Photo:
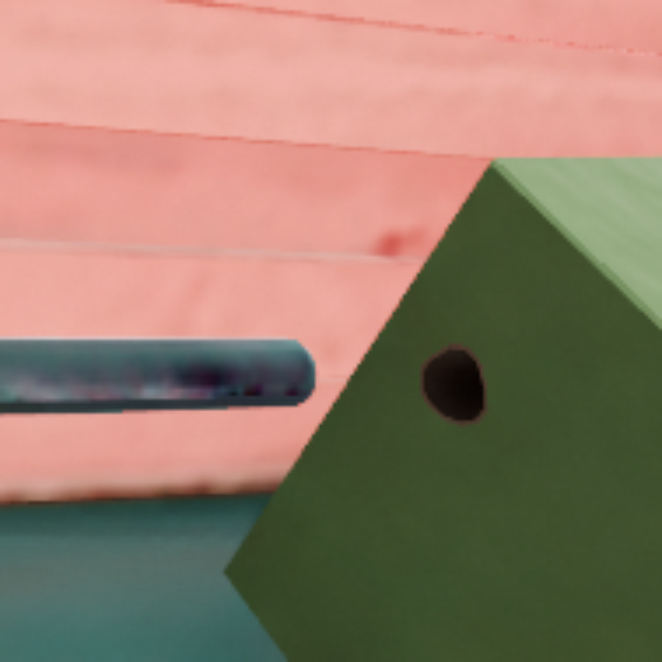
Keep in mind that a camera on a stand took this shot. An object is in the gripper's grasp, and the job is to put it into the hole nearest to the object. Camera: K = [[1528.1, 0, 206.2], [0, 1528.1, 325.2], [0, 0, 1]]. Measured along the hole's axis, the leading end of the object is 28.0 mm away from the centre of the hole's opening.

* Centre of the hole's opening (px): [453, 388]
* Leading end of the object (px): [303, 373]
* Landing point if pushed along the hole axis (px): [512, 341]
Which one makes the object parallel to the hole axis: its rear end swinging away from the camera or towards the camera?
Towards
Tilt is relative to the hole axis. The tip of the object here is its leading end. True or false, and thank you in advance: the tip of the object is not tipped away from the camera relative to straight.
True
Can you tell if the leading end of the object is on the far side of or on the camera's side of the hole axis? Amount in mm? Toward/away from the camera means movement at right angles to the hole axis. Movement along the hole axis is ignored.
Camera's side, 7.7 mm
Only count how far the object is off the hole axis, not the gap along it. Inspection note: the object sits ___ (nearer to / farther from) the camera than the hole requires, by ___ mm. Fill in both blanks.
Nearer to, 7.7 mm
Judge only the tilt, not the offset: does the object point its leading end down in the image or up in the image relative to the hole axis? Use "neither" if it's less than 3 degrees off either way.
Down
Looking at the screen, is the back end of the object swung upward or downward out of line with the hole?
upward
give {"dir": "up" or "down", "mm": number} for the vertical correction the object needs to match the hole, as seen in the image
{"dir": "down", "mm": 3.4}
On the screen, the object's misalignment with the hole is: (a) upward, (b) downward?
(a) upward
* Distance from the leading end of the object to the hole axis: 8.4 mm
